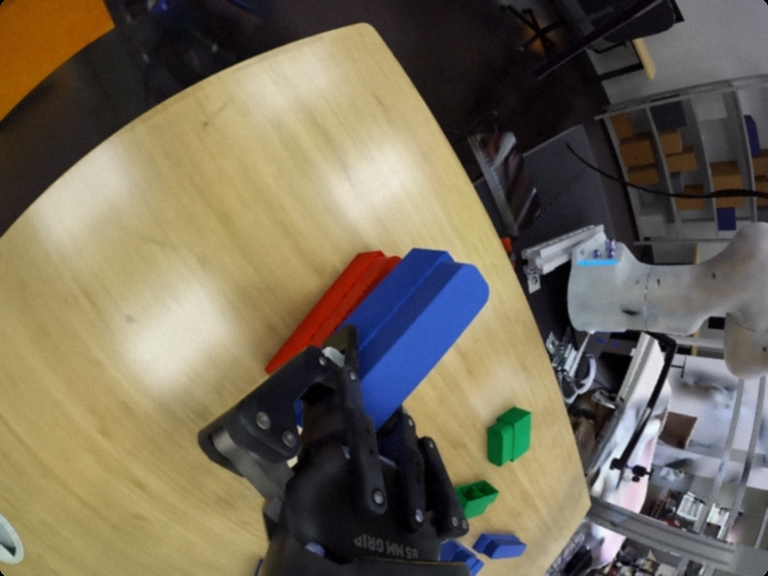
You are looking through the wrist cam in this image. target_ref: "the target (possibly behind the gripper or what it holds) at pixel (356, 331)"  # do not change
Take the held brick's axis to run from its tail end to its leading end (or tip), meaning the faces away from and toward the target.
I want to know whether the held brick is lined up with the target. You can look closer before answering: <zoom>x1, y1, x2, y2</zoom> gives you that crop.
<zoom>210, 210, 520, 520</zoom>
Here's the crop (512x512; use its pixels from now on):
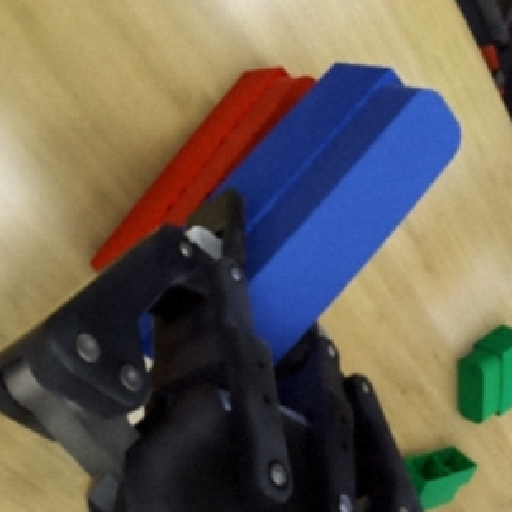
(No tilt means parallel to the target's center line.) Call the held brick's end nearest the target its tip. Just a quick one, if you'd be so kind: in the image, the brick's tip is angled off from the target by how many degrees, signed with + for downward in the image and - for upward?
-8°
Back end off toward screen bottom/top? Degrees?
Toward screen bottom, 8°
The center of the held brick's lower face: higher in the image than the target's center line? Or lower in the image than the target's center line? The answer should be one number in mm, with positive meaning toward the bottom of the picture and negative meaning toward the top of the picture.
-0.4
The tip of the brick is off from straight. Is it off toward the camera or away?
away
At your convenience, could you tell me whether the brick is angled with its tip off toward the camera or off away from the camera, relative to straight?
Away
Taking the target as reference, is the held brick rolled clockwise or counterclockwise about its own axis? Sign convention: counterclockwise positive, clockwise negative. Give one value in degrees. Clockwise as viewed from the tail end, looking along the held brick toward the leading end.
-1
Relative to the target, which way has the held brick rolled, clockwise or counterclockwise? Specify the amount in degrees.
Clockwise, 1°
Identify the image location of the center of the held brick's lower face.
x=253, y=203
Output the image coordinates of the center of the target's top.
x=241, y=200
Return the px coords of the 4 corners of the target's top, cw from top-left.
x=305, y=66, x=345, y=111, x=175, y=338, x=121, y=301
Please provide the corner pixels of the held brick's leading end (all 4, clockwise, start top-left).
x=336, y=61, x=378, y=114, x=173, y=339, x=115, y=297
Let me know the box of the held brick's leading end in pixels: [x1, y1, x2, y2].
[115, 61, 378, 339]
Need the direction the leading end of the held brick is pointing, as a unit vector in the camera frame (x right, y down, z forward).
[-0.42, -0.15, 0.89]
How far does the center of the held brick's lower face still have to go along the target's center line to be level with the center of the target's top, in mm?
10.9 mm
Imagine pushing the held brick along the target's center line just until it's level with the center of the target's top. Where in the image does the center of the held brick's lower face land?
x=241, y=199
